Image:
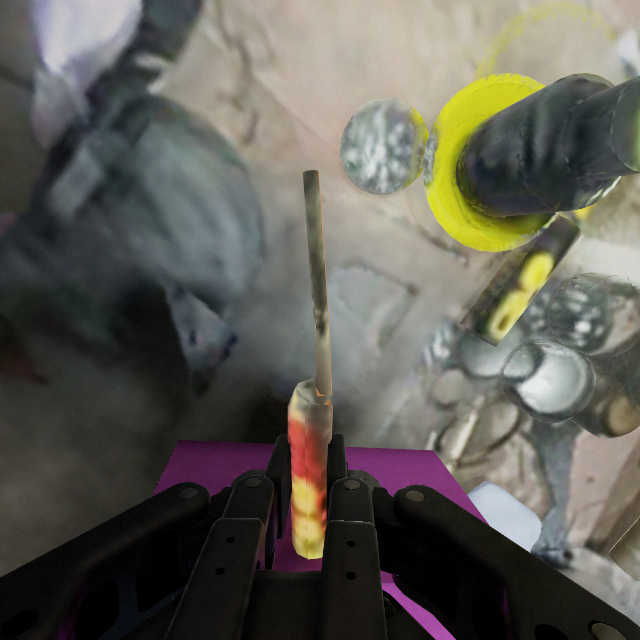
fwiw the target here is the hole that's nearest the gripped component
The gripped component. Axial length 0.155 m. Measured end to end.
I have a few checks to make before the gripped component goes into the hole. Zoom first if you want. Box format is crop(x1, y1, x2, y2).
crop(210, 400, 420, 610)
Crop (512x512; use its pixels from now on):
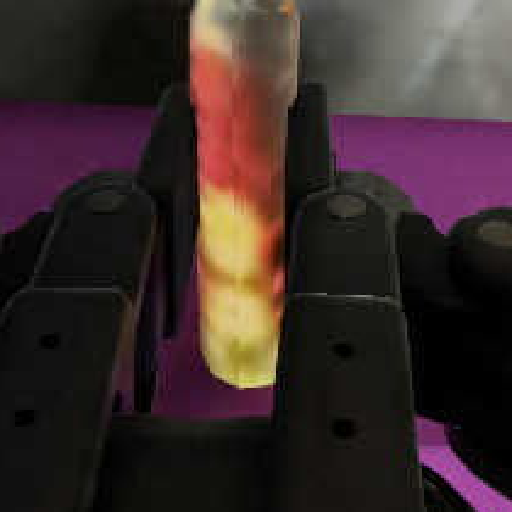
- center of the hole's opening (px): [248, 339]
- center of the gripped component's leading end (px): [251, 346]
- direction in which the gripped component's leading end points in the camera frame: [0.02, 0.97, 0.23]
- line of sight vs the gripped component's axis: 46°
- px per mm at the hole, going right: 5.4
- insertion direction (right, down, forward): [-0.12, 0.97, 0.20]
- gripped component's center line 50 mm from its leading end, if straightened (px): [284, 96]
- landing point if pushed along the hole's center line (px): [249, 357]
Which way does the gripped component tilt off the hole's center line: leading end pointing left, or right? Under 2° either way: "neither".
right
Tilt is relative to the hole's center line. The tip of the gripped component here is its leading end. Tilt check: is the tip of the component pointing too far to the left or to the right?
right
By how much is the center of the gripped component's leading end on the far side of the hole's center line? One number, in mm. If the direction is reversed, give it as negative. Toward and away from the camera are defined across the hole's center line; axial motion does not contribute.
-4.0
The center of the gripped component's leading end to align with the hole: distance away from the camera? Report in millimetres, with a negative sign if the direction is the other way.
+4.0
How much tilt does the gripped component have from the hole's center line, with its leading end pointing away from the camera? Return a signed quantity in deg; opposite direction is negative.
+2
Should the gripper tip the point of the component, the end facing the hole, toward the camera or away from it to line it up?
Toward the camera
